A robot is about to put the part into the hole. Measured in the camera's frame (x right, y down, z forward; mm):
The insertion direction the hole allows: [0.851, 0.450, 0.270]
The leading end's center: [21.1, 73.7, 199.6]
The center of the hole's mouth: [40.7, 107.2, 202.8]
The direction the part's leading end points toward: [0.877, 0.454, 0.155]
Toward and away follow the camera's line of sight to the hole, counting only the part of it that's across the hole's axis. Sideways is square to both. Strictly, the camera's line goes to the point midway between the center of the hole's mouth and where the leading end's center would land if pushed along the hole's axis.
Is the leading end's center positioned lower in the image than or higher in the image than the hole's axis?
Higher
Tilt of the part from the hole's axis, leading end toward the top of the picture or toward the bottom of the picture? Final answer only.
Down
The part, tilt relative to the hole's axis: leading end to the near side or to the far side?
Near side
